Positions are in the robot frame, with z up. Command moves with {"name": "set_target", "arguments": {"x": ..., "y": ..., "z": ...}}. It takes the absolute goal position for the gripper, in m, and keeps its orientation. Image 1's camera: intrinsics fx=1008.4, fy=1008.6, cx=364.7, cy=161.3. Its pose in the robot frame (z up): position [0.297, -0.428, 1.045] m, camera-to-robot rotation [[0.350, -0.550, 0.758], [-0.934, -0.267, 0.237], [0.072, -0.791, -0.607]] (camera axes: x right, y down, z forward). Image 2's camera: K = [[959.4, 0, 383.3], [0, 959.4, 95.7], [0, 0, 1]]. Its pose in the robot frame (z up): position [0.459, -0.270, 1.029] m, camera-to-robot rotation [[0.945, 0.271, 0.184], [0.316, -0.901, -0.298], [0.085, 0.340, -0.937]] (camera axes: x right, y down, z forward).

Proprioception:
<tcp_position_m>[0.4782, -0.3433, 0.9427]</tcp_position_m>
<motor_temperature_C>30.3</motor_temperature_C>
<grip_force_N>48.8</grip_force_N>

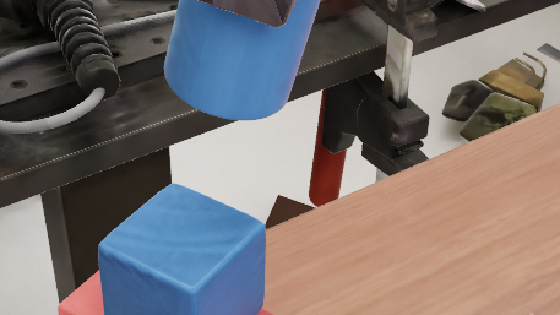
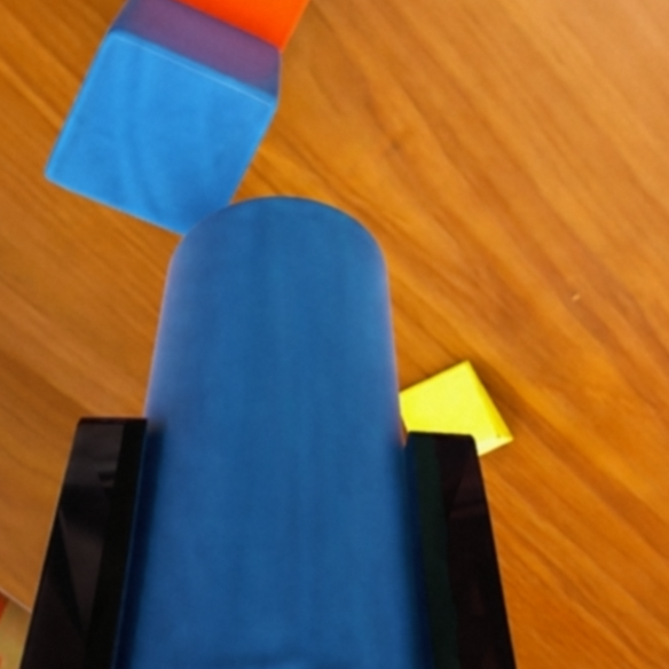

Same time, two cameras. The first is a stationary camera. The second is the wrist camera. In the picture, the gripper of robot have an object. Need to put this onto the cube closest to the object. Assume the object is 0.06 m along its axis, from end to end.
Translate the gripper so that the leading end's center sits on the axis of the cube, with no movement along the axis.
{"name": "set_target", "arguments": {"x": 0.4572, "y": -0.3418, "z": 0.9427}}
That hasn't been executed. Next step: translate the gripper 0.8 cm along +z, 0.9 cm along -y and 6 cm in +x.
{"name": "set_target", "arguments": {"x": 0.5382, "y": -0.3523, "z": 0.9507}}
